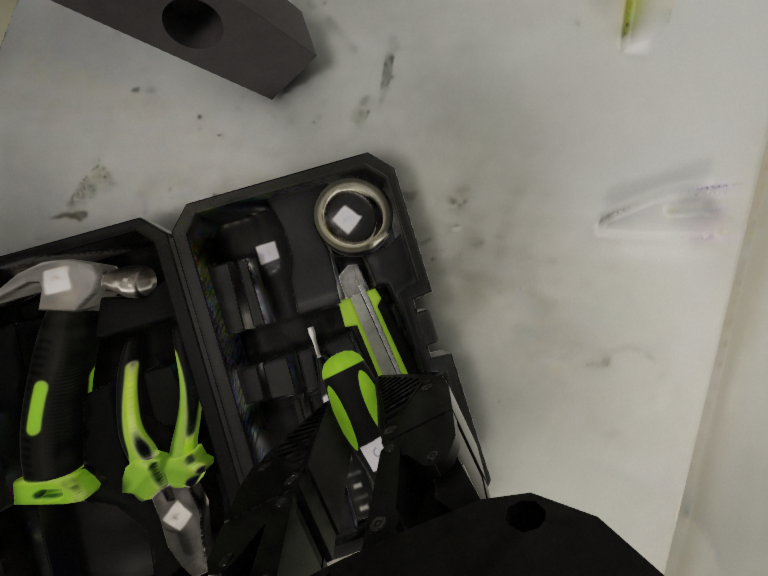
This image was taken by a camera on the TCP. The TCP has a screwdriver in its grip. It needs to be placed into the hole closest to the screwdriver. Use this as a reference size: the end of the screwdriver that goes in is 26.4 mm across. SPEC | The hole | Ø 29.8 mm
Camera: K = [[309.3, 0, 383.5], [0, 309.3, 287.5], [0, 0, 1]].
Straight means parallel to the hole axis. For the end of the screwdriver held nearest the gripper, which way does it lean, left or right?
right
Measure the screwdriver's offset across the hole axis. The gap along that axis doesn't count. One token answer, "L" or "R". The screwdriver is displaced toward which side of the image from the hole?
R
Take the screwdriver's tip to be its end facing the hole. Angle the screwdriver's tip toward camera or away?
toward
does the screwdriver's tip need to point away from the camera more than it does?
no
